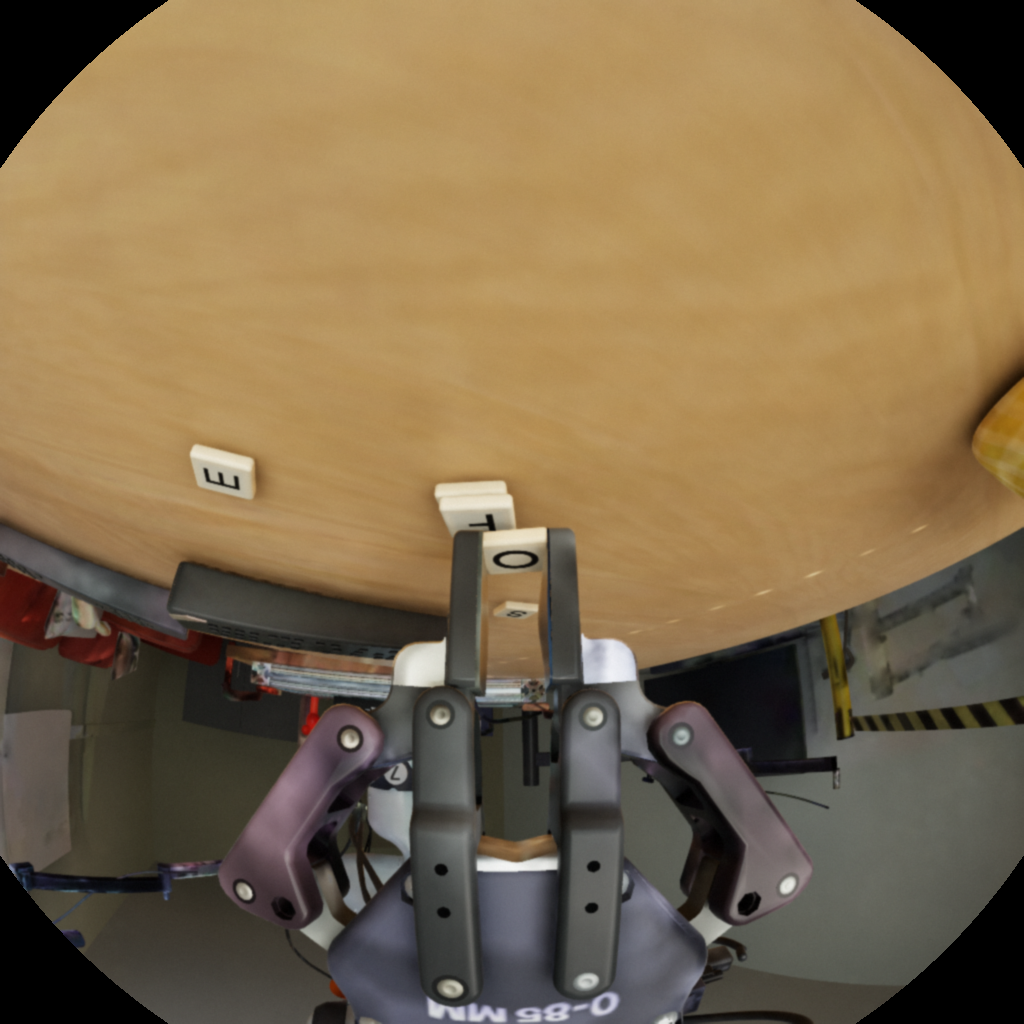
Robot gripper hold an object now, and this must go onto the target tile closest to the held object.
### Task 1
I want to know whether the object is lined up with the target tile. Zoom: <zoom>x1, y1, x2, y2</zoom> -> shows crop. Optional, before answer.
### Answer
<zoom>370, 370, 650, 650</zoom>
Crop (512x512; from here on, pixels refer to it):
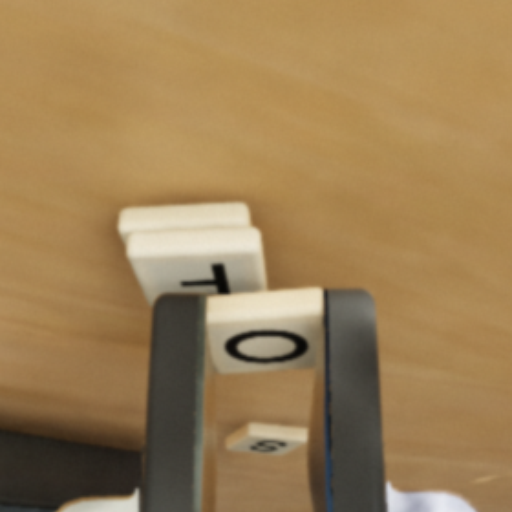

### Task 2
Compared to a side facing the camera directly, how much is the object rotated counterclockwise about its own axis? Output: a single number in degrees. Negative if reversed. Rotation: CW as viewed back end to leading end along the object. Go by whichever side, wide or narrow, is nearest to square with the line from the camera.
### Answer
8.8
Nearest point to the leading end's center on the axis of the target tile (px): (199, 321)
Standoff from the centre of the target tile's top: 6 mm
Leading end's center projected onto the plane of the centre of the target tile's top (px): (265, 282)
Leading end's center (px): (265, 321)
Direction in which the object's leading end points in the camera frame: [0.00, -0.85, 0.52]

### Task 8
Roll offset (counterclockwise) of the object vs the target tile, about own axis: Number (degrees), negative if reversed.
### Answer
5.7

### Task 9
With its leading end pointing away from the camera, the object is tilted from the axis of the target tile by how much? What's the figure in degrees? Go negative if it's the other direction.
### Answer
3.7

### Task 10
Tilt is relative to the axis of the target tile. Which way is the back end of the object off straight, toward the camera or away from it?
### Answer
Toward the camera, by 3.7°.
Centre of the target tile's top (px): (200, 282)

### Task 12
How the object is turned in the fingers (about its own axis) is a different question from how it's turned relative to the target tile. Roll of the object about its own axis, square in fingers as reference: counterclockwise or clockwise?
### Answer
Counterclockwise
